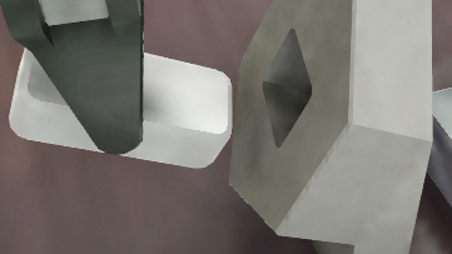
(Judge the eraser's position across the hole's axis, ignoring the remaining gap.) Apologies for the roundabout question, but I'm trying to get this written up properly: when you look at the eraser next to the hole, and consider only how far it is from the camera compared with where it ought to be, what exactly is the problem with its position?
It's too far from the camera
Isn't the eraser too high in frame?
No
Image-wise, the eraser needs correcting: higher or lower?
Higher
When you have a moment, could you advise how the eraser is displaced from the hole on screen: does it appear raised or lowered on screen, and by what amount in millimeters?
Lowered, 11 mm
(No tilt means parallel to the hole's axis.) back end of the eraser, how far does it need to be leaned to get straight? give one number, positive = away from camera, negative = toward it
-4°
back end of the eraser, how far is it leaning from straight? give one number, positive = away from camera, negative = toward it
+4°
